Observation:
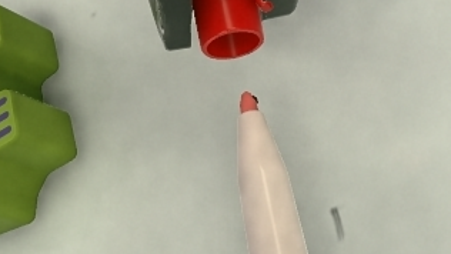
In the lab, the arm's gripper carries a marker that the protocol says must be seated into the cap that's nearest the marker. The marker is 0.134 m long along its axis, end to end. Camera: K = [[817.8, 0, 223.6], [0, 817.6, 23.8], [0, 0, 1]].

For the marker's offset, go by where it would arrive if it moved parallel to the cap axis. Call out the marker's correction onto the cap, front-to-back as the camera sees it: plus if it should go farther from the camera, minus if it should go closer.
-6.7 mm
